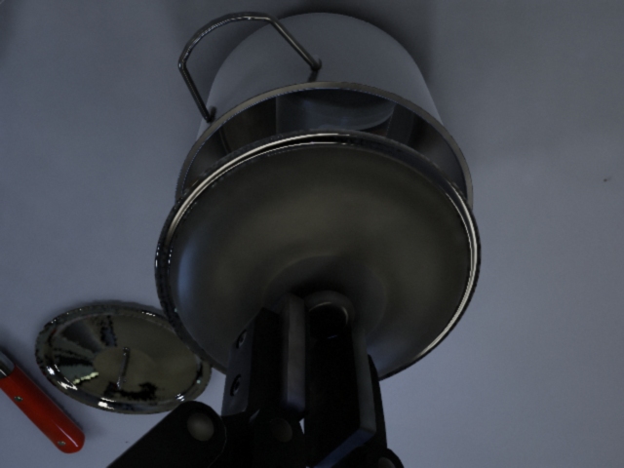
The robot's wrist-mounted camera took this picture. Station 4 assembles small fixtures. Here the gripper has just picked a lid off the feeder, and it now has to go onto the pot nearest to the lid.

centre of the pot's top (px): [324, 221]
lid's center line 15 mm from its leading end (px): [324, 313]
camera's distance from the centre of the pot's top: 17.8 cm
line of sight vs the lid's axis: 38 deg
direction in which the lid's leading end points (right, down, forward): [-0.07, -0.54, 0.84]
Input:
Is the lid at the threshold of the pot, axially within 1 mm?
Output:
no
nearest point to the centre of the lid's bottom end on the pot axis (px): [326, 266]
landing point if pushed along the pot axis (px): [318, 235]
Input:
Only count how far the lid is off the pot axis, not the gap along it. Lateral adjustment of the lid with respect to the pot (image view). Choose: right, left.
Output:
Right
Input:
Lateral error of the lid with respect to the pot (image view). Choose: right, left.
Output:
Left
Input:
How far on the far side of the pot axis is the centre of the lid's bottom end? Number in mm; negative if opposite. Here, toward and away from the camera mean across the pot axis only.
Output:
5.7
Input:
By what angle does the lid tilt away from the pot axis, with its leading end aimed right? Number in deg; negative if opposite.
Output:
-3
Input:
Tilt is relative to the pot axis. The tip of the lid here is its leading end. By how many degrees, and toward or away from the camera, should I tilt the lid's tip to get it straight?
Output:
6 degrees, toward the camera.
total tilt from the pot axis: 7 deg
